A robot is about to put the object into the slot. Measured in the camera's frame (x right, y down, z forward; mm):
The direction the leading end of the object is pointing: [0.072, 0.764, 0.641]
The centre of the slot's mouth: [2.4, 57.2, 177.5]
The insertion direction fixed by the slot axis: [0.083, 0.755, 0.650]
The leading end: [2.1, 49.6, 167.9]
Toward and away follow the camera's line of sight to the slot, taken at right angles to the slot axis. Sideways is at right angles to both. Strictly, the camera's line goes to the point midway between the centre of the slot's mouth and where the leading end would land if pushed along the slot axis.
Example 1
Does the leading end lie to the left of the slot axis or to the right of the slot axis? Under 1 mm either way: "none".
none

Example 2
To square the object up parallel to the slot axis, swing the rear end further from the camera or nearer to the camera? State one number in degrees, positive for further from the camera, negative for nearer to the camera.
-1

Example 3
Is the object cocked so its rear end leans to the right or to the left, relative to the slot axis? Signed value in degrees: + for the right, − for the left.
1

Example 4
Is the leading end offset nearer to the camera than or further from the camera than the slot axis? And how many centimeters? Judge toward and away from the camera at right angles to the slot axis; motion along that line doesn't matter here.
nearer, 0.23 cm
